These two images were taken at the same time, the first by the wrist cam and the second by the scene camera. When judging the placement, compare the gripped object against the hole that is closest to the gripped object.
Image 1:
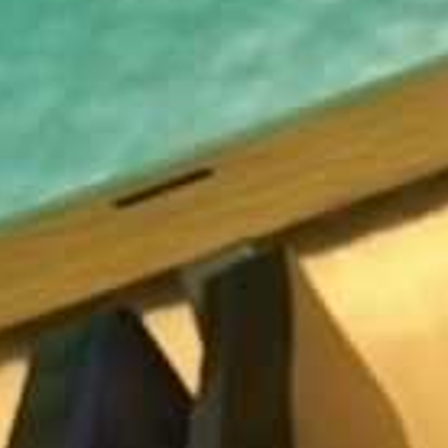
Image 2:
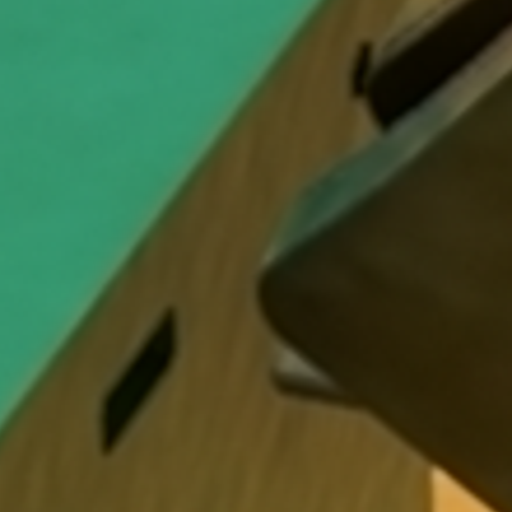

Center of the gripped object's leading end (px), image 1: [217, 249]
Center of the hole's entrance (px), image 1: [162, 188]
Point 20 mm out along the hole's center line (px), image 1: [230, 420]
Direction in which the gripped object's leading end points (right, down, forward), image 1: [-0.29, -0.87, 0.39]
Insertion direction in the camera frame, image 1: [-0.30, -0.88, 0.37]
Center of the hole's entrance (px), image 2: [139, 380]
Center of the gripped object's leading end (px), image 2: [293, 320]
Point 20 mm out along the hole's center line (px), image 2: [510, 464]
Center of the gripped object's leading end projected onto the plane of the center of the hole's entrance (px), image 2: [165, 292]
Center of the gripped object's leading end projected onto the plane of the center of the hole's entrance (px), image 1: [193, 169]

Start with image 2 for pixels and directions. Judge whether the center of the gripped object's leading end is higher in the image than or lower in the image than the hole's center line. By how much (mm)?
4.7 mm higher

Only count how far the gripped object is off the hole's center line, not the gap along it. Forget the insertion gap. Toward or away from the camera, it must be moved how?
Toward the camera

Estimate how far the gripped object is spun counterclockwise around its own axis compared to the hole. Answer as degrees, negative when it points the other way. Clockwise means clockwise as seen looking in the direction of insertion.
22

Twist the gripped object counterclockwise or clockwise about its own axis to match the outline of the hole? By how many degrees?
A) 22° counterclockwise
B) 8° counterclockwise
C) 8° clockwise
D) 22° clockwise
D

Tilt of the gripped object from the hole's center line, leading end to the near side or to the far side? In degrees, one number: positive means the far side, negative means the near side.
1

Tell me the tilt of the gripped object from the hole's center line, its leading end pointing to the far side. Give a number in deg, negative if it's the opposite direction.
1

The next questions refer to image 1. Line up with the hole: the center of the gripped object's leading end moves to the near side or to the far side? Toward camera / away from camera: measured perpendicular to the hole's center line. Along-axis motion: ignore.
Far side

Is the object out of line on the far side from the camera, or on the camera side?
On the camera side, 3.7 mm.
